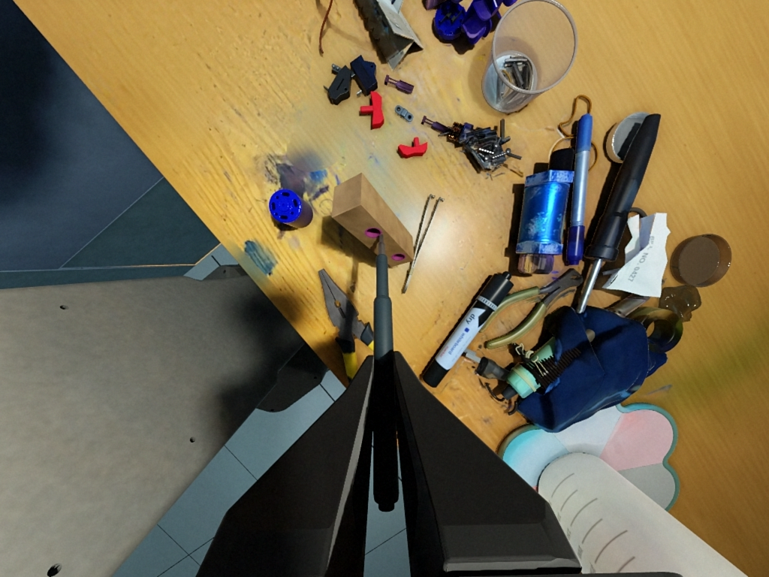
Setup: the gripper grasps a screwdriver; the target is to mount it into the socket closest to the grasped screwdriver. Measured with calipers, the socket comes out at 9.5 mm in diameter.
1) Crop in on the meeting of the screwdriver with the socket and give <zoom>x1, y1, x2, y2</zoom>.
<zoom>330, 200, 430, 300</zoom>
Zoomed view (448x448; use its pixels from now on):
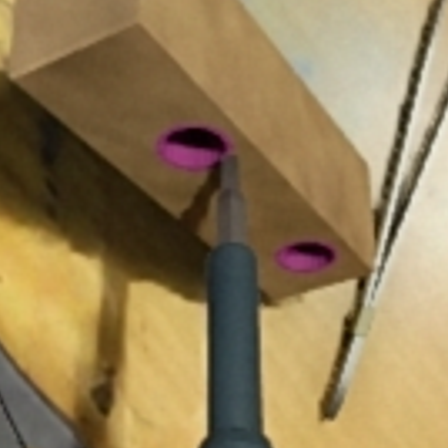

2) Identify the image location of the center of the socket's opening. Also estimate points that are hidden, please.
(194, 147)

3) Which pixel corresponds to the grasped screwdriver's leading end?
(230, 155)

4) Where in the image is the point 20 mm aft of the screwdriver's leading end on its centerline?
(232, 270)

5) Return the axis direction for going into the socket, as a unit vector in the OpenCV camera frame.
[-0.01, -0.93, 0.37]

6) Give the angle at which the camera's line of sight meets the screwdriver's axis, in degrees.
50

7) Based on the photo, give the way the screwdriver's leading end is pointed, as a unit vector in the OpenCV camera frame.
[-0.02, -0.90, 0.44]

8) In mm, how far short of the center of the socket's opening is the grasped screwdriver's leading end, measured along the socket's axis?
1.3 mm

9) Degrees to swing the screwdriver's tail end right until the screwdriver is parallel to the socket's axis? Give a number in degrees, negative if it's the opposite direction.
0

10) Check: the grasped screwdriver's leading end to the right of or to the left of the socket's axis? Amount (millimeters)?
5.3 mm right

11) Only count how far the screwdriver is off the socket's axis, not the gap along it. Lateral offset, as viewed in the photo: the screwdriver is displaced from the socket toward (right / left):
Right

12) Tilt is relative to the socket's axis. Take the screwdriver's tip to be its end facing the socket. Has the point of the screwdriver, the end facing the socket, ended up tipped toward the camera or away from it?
Away from it

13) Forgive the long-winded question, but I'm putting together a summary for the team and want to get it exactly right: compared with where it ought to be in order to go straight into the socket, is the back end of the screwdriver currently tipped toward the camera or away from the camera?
Toward
